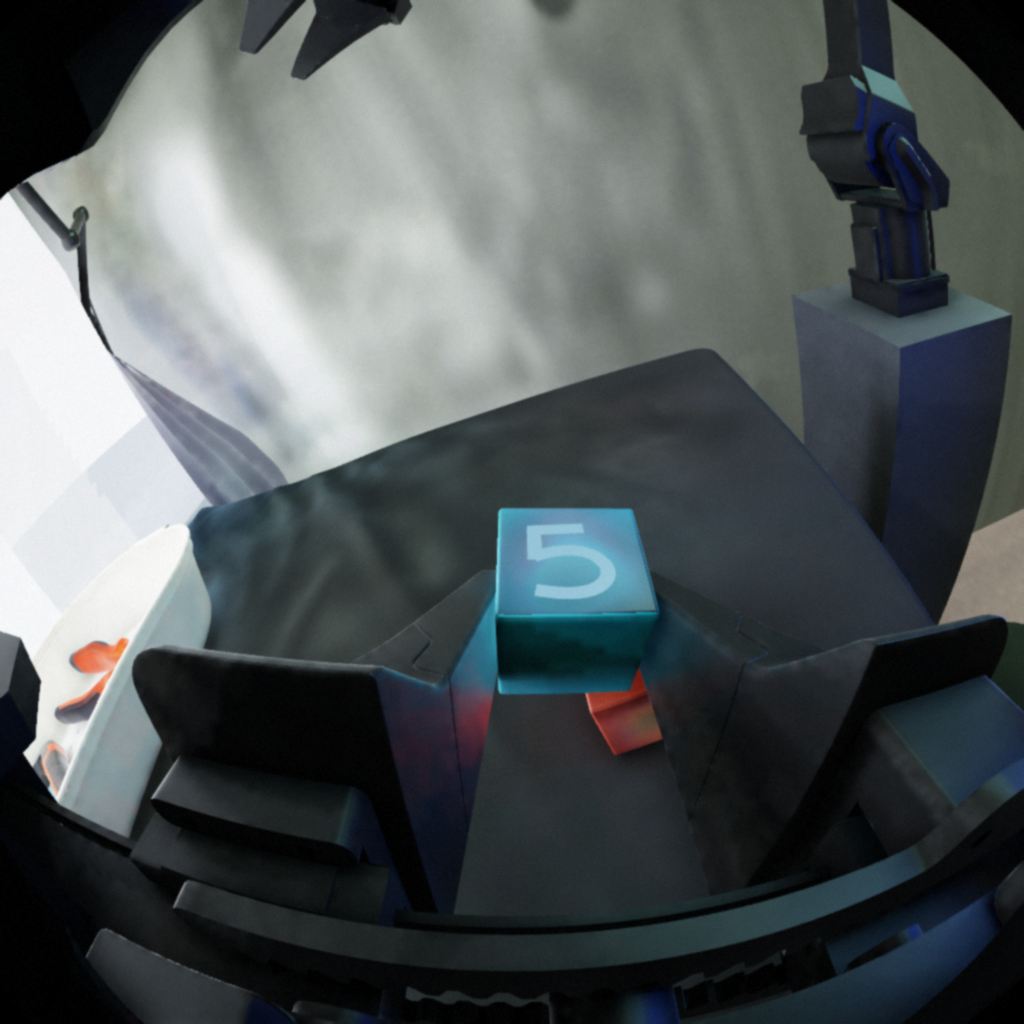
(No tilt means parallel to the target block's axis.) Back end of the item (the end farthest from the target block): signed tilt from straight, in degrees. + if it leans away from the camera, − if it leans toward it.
-8°

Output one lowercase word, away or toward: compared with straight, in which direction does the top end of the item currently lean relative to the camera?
toward

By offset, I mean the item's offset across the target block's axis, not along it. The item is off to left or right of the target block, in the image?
Left

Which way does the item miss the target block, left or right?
left

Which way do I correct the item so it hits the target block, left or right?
right

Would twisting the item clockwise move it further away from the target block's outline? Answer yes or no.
Yes

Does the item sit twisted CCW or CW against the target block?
It sits twisted 7° CW.

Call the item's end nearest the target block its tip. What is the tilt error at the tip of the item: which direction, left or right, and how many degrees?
Left, 20°

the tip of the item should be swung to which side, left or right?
right

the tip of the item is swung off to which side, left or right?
left
